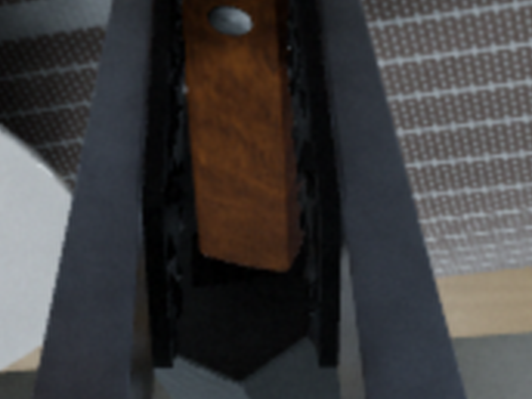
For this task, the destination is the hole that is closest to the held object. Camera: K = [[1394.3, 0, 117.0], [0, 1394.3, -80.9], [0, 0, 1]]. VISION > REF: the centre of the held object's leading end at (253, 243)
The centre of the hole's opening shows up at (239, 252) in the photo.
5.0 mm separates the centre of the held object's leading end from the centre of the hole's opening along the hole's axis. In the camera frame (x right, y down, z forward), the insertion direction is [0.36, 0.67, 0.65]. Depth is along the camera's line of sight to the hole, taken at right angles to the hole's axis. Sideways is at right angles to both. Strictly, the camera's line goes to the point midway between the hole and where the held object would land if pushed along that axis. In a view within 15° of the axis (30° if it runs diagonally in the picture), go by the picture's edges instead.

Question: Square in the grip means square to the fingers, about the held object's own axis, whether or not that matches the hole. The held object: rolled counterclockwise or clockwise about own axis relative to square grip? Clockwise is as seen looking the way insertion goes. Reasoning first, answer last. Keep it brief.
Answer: Across its leading end, its midline runs from (208, 234) to (300, 251)
Square in the fingers, that would run from (206, 244) to (301, 242)
So it's rolled about 13° clockwise
Final answer: Clockwise
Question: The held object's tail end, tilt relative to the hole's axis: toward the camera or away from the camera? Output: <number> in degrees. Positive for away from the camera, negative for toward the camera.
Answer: -7
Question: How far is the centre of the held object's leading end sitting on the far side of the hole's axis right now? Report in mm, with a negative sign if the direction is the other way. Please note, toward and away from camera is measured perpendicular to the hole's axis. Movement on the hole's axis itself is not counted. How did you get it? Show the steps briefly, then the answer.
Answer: Leading end at (253, 243), hole at (239, 252)
Gap along the axis ≈ 5.0 mm
Pushed straight in, it lands at (263, 259)
Its miss has a component of 17.5 px toward the camera
Scale that way ≈ 5.12 px/mm
Offset = 17.5 / 5.12 = 3.4 mm
Final answer: -3.4
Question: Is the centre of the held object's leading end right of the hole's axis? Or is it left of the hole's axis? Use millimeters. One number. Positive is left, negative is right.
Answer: -2.8
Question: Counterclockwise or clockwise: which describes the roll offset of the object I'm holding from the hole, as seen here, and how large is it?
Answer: Clockwise, 12°.
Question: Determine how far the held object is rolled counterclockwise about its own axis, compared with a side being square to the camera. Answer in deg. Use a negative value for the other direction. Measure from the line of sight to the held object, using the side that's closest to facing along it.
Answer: -14
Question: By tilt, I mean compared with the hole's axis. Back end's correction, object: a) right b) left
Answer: b
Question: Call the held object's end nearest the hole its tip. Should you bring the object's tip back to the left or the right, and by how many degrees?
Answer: The right, 14°
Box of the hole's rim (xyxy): [191, 219, 288, 287]
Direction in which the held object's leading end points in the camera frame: [0.10, 0.70, 0.71]
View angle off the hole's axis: 36°
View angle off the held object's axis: 32°
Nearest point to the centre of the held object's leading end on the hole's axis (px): (230, 236)
